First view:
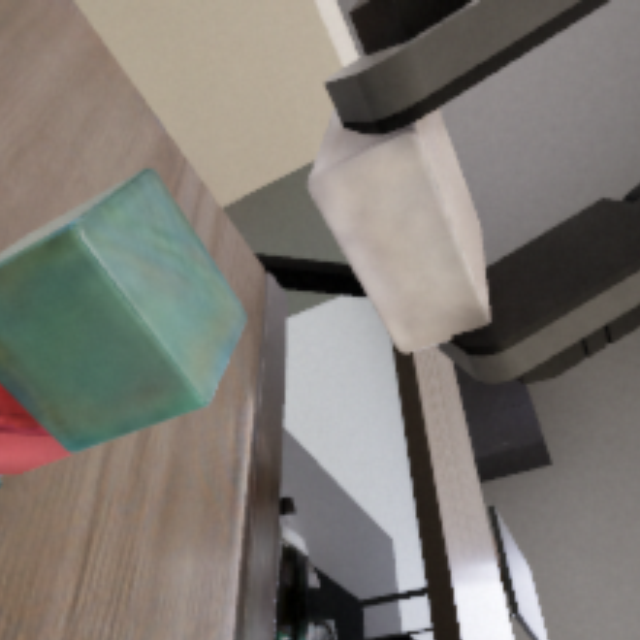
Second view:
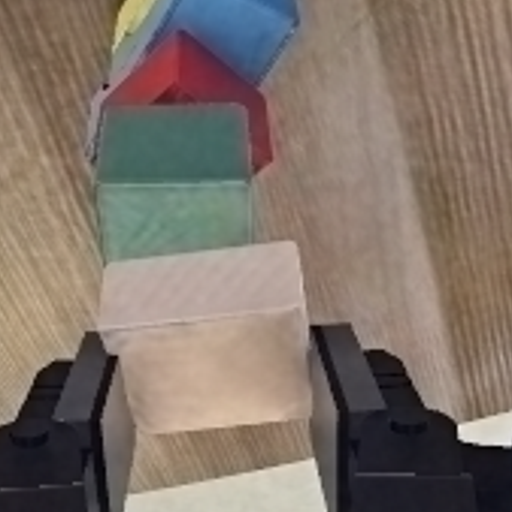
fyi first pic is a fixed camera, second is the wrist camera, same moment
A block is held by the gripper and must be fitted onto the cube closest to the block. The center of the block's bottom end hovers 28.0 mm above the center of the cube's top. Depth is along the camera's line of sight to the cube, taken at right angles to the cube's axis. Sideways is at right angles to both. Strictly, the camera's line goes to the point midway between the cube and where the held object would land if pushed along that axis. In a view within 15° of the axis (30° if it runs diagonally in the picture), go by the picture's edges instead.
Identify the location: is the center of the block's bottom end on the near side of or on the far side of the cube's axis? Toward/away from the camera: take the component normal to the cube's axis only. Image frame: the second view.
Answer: Near side
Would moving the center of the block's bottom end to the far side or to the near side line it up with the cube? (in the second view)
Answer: Far side
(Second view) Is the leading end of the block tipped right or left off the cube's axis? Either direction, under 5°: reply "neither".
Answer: neither
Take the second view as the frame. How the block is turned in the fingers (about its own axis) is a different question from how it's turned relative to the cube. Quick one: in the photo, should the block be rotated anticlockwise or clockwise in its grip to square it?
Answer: It should be rotated clockwise in its grip.
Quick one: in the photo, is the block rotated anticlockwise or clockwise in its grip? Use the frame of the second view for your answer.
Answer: It's rotated anticlockwise in its grip.
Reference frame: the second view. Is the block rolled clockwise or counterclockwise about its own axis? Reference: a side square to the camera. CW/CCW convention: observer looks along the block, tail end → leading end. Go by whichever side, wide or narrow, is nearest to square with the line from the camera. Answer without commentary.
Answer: Counterclockwise
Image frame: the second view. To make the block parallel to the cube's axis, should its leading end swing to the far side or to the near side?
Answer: Far side
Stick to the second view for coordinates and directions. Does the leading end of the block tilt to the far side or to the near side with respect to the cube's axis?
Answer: Near side
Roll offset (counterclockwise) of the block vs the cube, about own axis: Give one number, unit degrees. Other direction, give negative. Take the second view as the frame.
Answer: 7.9
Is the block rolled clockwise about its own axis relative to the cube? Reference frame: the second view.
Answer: No
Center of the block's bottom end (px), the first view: [366, 229]
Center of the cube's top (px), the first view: [182, 280]
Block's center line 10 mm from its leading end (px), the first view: [426, 204]
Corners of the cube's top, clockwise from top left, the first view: [70, 223], [155, 161], [252, 316], [211, 410]
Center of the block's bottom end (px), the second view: [213, 308]
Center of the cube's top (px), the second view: [176, 243]
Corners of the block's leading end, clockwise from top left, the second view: [102, 260], [296, 236], [313, 350], [142, 369]
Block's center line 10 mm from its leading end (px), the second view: [214, 354]
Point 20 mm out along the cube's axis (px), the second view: [175, 312]
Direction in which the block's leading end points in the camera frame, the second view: [-0.06, -0.66, 0.75]
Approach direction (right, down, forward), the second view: [-0.08, -0.57, 0.82]
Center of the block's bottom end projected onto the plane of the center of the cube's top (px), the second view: [210, 209]
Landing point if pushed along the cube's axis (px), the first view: [219, 295]
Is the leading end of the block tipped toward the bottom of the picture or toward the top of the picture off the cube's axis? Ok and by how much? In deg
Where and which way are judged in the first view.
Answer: Up, 0.9°
